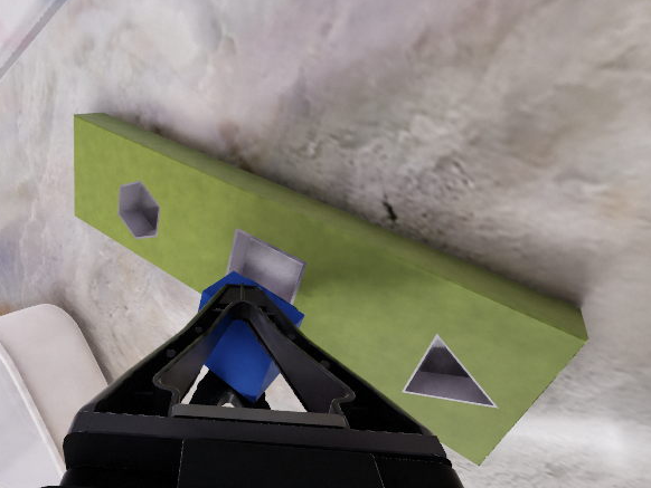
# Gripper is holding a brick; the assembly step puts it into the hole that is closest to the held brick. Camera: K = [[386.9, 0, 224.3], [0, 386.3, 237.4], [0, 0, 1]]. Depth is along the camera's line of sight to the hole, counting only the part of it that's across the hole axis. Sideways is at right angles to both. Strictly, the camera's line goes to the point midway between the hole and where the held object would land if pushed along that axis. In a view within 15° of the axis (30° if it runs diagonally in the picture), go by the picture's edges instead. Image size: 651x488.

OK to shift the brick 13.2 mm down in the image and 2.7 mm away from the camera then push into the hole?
No. That move goes the wrong way. Turn the brick 3° counterclockwise, as seen from its tail end. Move the brick 13.2 mm up in the image and 2.7 mm away from the camera. Then slide it straight in.
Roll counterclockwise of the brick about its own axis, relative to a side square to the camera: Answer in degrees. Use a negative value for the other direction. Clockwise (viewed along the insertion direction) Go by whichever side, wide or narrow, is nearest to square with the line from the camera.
21
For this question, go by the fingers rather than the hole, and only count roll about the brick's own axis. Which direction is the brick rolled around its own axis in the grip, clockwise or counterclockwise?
Clockwise
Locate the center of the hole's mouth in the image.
(260, 277)
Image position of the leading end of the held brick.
(262, 317)
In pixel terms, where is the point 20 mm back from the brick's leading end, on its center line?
(234, 342)
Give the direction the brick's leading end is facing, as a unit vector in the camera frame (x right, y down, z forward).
[0.59, -0.31, 0.75]
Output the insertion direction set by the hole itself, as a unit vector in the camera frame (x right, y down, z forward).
[0.58, -0.30, 0.76]
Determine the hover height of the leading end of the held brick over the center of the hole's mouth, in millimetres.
17.9 mm
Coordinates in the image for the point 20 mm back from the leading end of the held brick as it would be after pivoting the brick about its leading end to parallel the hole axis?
(235, 342)
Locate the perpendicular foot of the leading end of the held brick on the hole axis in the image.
(238, 294)
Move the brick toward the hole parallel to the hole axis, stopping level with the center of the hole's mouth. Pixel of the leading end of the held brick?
(283, 298)
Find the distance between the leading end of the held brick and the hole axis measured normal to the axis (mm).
13.4 mm
